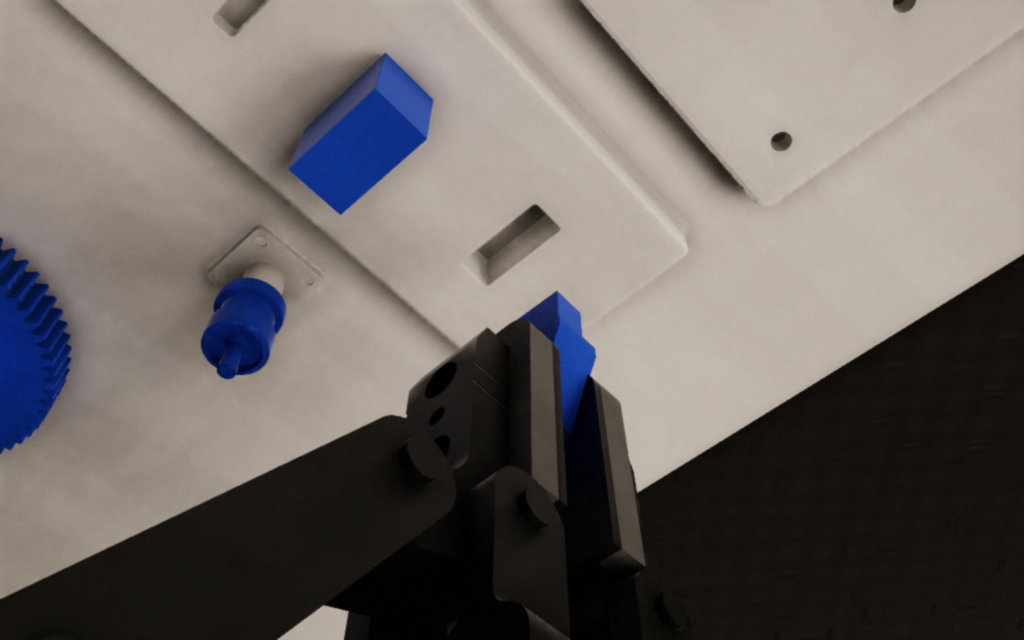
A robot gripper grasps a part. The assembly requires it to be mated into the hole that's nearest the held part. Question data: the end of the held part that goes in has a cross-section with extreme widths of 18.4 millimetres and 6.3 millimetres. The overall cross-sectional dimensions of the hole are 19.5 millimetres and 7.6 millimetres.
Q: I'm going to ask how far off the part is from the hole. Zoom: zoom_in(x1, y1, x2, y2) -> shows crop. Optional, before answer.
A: zoom_in(370, 140, 650, 420)
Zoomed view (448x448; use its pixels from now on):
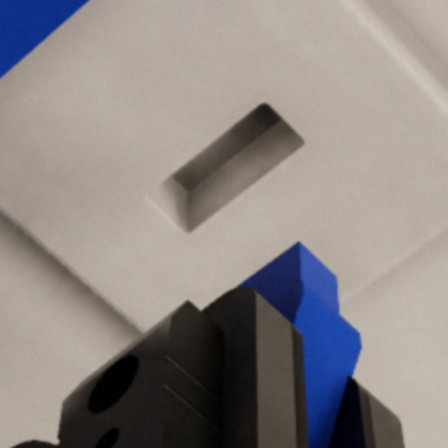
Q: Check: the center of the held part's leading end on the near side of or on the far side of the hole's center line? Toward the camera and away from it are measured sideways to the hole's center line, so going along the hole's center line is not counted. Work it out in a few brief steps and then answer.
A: Leading end at (253, 305), hole at (224, 170)
Gap along the axis ≈ 25.6 mm
Pushed straight in, it lands at (251, 184)
Its miss has a component of 14.3 px to the far side
Scale that way ≈ 7.11 px/mm
Offset = 14.3 / 7.11 = 2.0 mm
=> Far side
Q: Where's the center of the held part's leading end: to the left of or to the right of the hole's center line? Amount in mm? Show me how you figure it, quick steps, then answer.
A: Leading end at (253, 305), hole at (224, 170)
Gap along the axis ≈ 25.6 mm
Pushed straight in, it lands at (251, 184)
Its miss has a component of 26.2 px right
Scale that way ≈ 8.25 px/mm
Offset = 26.2 / 8.25 = 3.2 mm
=> 3.2 mm right
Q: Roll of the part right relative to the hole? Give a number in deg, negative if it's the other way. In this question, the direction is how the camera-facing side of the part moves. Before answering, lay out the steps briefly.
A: Across its leading end, its midline runs from (191, 350) to (318, 259)
Matched to the hole, that would run from (191, 350) to (318, 259)
So it's rolled about 0°
=> 0
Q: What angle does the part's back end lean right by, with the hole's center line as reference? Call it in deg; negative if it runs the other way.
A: -1
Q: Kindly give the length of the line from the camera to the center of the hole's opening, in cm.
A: 19.5 cm
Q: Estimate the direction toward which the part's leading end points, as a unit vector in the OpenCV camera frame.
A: [0.01, -0.58, 0.81]
